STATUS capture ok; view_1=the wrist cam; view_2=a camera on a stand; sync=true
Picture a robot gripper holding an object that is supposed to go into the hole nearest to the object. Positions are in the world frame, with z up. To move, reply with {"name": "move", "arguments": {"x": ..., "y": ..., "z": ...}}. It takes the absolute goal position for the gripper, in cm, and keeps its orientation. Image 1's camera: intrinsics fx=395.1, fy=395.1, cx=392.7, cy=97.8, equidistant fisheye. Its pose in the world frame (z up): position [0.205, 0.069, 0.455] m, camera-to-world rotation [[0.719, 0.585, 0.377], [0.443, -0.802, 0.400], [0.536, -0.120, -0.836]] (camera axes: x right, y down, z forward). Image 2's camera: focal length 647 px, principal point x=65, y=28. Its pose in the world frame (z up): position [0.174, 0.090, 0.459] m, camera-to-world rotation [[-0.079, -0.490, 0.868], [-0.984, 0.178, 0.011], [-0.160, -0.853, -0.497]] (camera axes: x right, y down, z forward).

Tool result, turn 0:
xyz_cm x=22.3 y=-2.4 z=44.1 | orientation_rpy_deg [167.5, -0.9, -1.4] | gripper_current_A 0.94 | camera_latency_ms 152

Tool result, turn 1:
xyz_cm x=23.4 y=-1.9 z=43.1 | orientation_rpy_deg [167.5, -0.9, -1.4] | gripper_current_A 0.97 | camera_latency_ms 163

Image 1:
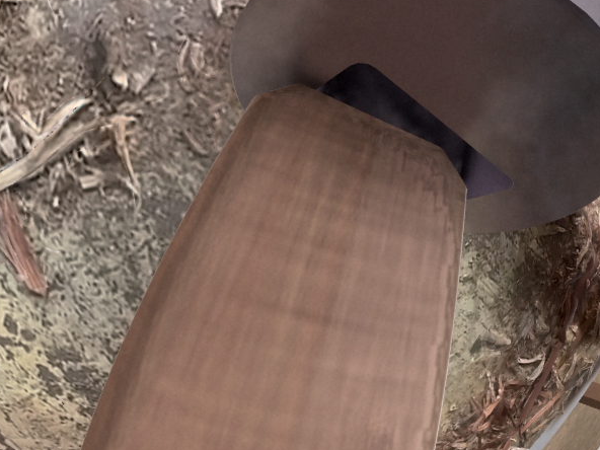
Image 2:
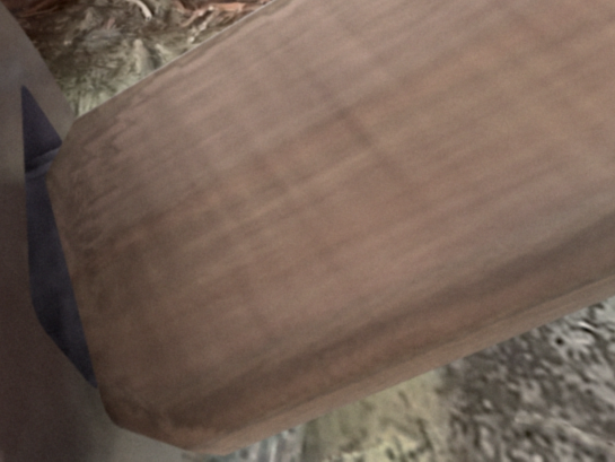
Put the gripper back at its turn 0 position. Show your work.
Now at x=23.4 y=-1.9 z=43.1
Move by x=-1.1 y=-0.5 z=1.0
x: 23.4 - 1.1 = 22.3
y: -1.9 - 0.5 = -2.4
z: 43.1 + 1.0 = 44.1
Final answer: {"name": "move", "arguments": {"x": 22.3, "y": -2.4, "z": 44.1}}
